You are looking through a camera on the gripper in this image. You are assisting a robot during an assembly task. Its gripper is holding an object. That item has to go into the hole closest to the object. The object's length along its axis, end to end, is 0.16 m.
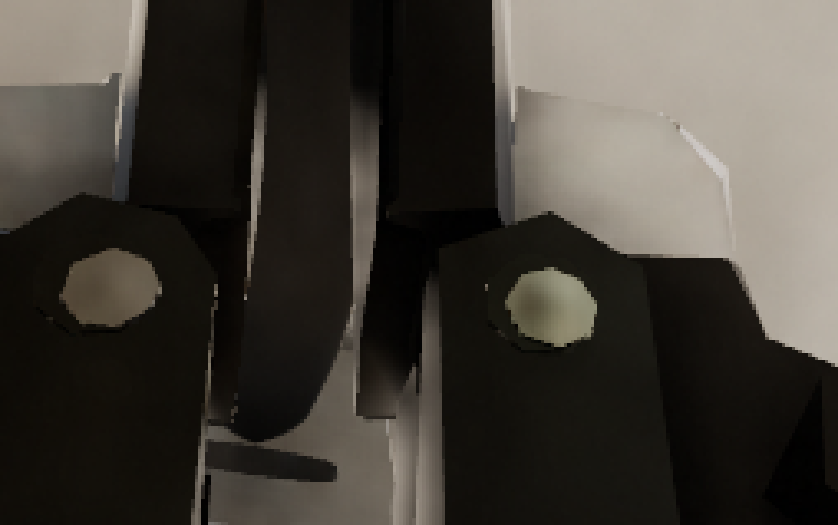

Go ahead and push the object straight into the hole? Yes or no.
No. Tilt the object's back end 3.8° right and 23.4° away from the camera, pivoting on its leading end. Move the object 0.19 cm toward the camera. Then push it straight in.
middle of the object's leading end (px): (256, 430)
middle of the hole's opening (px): (251, 460)
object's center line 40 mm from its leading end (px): (290, 107)
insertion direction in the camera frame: [-0.21, 0.91, 0.37]
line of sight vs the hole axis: 57.4°
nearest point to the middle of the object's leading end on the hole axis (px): (255, 443)
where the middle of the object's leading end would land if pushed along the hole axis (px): (253, 447)
